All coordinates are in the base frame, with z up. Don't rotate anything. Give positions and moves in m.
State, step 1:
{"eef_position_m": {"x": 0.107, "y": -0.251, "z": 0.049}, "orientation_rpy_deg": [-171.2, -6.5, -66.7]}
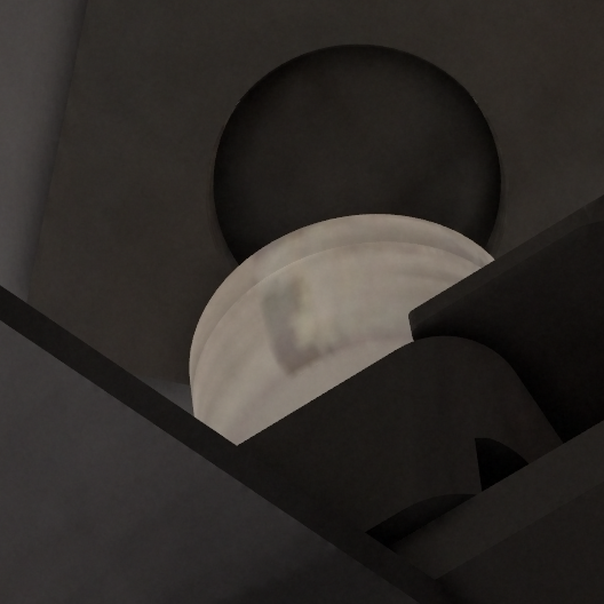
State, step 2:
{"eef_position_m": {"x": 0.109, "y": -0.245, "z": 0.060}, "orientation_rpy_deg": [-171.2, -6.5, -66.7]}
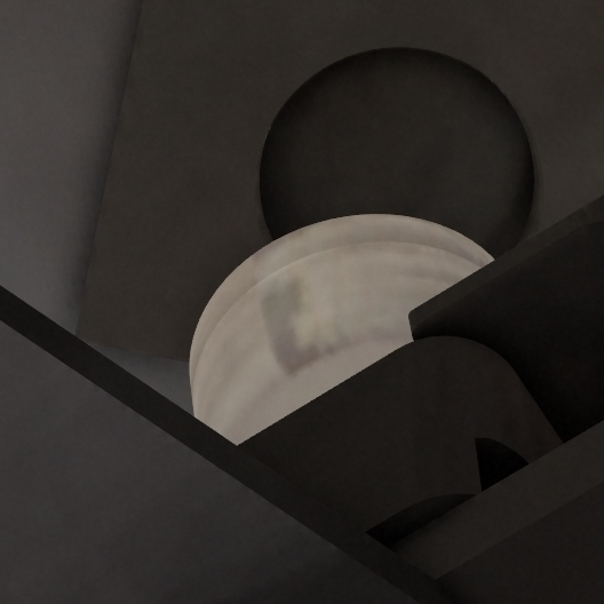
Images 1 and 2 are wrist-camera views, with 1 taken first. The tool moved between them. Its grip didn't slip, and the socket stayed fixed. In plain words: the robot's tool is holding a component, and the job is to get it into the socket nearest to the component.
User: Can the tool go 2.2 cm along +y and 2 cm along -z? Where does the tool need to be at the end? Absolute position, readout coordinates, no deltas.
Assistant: {"x": 0.109, "y": -0.223, "z": 0.040}
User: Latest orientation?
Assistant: [-171.2, -6.5, -66.7]
